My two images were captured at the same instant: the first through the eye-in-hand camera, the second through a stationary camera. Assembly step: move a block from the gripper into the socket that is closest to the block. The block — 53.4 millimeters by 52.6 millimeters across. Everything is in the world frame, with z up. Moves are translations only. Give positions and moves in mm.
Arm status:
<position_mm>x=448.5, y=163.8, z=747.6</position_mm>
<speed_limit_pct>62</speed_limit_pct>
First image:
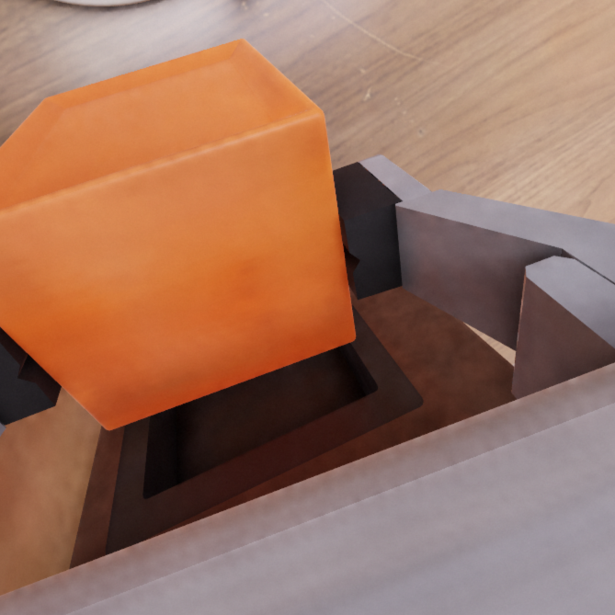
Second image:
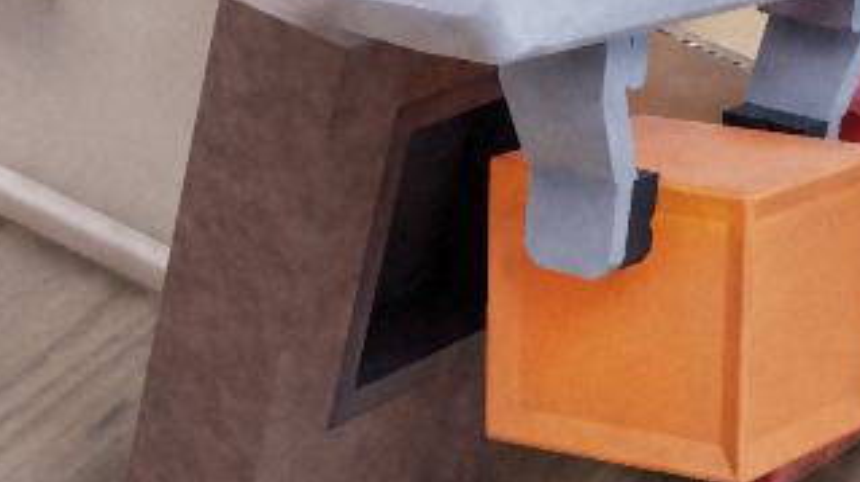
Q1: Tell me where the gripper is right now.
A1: x=448.5, y=163.8, z=747.6
